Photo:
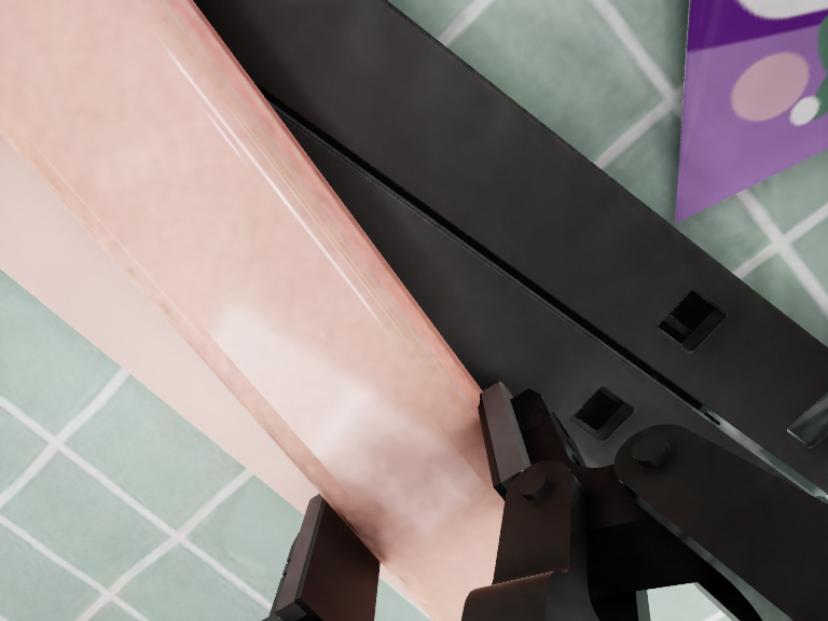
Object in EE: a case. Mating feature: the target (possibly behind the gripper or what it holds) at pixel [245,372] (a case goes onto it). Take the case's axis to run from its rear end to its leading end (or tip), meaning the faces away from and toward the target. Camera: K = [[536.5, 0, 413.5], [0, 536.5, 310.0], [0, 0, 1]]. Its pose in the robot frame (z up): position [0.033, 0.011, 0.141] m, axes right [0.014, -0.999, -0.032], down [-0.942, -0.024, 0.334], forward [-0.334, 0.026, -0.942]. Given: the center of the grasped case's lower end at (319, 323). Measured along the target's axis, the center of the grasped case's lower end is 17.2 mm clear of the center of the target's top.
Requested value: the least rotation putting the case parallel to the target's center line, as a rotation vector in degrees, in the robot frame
[0, -2, 0]

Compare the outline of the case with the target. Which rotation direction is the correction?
Counterclockwise

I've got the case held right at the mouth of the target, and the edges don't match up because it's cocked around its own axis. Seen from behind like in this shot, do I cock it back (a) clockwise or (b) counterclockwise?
b

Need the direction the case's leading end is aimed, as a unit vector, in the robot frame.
[-0.03, 0.01, -1.00]

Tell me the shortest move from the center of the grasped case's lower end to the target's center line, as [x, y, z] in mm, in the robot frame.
[-22.4, 25.6, 0.0]

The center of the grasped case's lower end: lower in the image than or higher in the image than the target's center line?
Higher

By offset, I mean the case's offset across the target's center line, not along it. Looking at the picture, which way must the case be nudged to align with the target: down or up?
Down

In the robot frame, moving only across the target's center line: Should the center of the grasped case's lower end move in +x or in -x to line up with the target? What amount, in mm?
22.4 mm -x

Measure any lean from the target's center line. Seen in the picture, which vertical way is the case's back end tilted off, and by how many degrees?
Up, 2°
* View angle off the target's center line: 32°
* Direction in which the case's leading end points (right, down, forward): [0.02, -0.31, 0.95]
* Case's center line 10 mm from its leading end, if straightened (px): (310, 339)
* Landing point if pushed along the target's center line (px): (331, 300)
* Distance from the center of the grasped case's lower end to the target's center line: 34.0 mm
